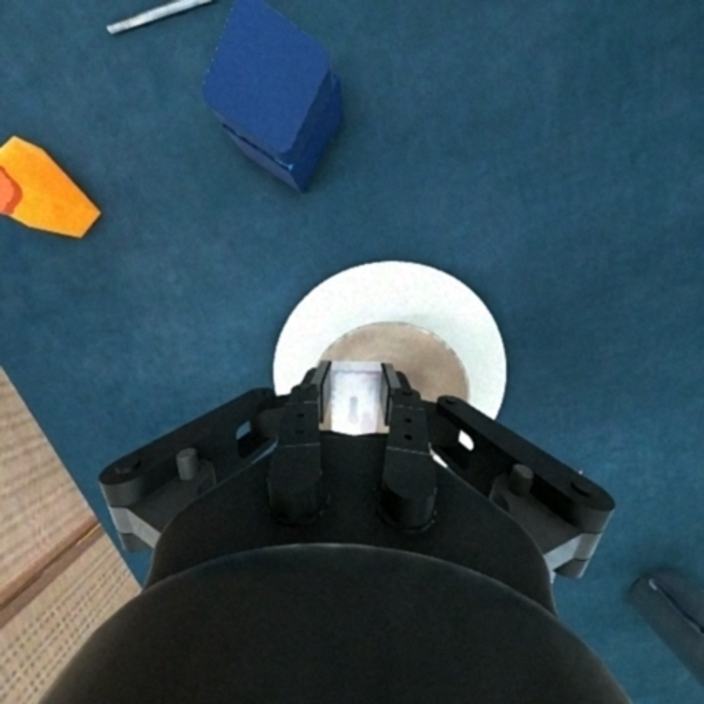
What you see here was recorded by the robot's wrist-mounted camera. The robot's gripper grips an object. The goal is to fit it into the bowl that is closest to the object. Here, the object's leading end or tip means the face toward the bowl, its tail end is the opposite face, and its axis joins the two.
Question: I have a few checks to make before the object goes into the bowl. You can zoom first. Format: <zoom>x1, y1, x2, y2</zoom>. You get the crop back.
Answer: <zoom>150, 110, 570, 530</zoom>
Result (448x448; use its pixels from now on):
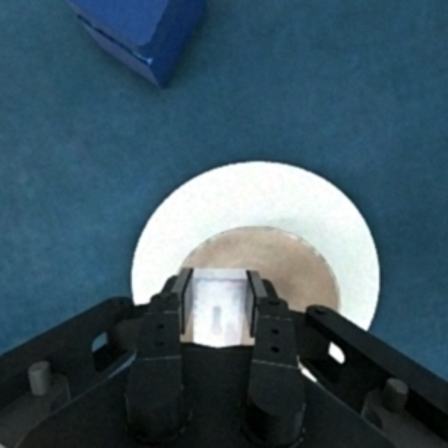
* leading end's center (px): (218, 306)
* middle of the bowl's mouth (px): (253, 312)
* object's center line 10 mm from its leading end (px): (217, 316)
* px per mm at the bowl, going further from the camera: 1.3
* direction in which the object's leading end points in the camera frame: [0.04, -0.46, 0.89]
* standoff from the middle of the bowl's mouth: 11.6 mm
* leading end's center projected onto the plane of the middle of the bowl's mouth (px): (218, 299)
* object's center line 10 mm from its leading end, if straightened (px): (217, 313)
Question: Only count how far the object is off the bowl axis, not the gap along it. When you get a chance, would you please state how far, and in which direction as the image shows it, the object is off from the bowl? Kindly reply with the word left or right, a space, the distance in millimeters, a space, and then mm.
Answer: left 22.9 mm
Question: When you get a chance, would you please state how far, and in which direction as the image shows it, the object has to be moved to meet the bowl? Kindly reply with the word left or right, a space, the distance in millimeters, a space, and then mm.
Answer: right 22.9 mm
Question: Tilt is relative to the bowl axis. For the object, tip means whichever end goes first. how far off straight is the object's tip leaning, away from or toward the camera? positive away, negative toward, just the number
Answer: -14°
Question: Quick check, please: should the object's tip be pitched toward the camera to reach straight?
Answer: No
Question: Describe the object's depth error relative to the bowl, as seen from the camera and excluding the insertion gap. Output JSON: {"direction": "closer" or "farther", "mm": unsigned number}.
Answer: {"direction": "closer", "mm": 11.4}
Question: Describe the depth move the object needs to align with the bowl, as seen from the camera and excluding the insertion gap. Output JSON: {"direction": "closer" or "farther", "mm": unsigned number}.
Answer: {"direction": "farther", "mm": 11.4}
